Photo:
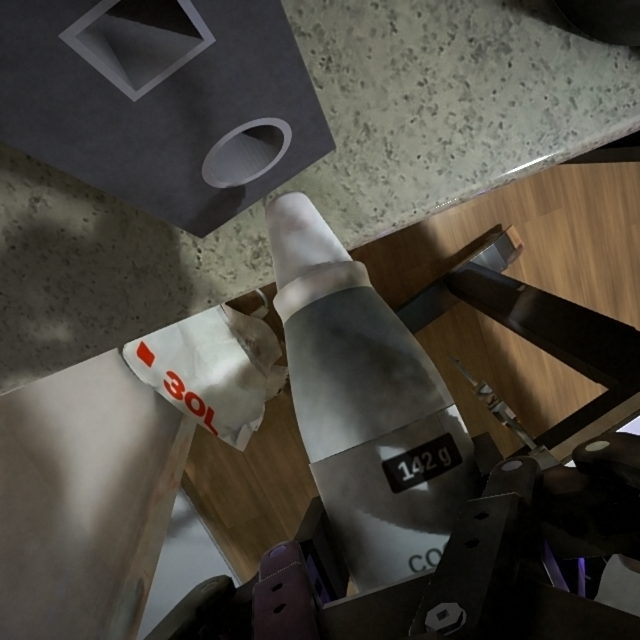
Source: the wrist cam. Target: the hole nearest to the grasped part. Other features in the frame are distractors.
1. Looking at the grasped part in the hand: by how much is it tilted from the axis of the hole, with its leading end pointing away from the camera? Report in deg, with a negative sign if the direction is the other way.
7

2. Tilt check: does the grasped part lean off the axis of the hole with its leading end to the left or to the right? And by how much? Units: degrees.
8 degrees right
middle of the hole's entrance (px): (248, 155)
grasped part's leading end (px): (284, 201)
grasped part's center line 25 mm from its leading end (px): (307, 256)
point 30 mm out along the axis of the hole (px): (285, 217)
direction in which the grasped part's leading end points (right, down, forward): [-0.37, -0.90, 0.25]
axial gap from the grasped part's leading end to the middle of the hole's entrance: 24.4 mm
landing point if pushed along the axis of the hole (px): (254, 151)
